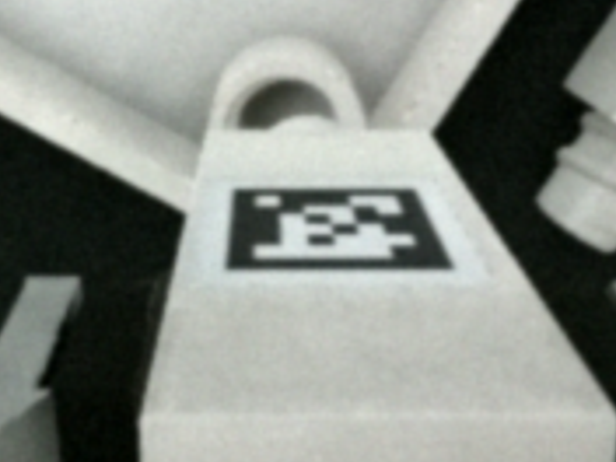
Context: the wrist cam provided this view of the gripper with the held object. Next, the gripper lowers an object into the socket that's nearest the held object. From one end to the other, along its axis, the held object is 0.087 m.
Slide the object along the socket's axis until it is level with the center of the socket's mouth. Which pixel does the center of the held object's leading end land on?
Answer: x=301, y=122
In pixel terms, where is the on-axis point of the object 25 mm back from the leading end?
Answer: x=316, y=232
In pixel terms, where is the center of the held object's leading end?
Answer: x=306, y=171
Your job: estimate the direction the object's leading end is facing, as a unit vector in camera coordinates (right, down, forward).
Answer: [-0.01, -0.22, 0.98]
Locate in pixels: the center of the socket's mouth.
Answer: x=283, y=132
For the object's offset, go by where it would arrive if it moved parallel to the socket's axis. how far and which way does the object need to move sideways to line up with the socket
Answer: 4 mm left
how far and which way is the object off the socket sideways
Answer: 4 mm right
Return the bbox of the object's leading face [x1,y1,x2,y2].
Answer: [247, 113, 366, 226]
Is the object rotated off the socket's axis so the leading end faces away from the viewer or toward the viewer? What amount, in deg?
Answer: 0.3° away
